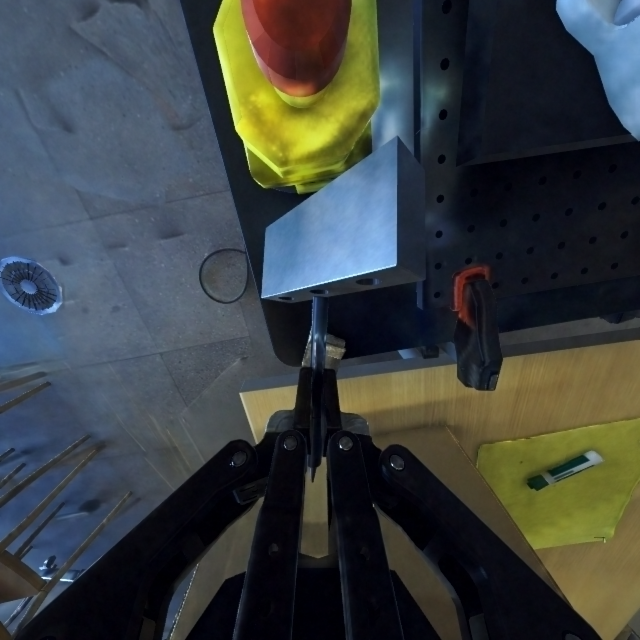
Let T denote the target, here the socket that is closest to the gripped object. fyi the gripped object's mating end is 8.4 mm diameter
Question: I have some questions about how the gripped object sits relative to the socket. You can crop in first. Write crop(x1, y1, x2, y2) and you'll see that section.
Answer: crop(270, 260, 370, 360)
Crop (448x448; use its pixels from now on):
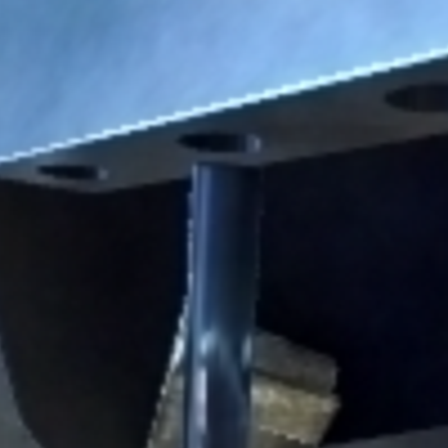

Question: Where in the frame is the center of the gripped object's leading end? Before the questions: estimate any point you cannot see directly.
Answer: (228, 164)

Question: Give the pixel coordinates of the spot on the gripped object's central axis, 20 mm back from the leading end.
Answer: (220, 326)

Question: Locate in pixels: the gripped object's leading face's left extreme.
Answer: (193, 162)

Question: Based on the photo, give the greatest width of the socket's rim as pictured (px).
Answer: 93 px

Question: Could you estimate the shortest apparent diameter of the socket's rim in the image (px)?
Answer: 20 px

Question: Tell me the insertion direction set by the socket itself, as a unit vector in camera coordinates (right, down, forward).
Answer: [0.04, -0.99, 0.09]

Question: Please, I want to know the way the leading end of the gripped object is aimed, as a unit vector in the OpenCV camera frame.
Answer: [0.05, -0.99, -0.14]

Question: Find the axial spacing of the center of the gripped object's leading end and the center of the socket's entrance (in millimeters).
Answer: 4.4 mm

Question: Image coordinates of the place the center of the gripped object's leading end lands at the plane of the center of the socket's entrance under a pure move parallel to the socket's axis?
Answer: (229, 128)

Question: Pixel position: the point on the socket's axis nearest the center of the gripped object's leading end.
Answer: (221, 176)
